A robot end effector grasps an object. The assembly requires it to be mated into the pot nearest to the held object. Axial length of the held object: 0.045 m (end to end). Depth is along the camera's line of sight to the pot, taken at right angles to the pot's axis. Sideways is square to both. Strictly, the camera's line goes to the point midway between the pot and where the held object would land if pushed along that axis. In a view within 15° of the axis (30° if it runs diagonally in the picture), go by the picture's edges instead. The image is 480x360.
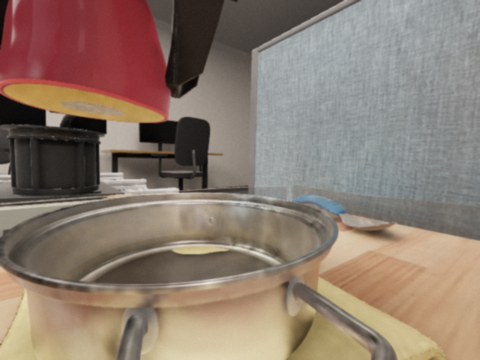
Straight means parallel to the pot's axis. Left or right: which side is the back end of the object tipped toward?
Right

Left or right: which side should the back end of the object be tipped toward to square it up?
Left

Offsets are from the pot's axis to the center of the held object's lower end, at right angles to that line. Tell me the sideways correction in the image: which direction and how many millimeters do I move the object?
Right, 30 mm

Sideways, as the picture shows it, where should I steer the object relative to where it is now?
Further right

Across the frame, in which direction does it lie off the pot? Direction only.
left

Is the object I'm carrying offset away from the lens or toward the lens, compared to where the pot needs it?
It's offset toward the lens.

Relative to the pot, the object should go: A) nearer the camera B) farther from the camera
B

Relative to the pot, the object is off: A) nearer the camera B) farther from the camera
A
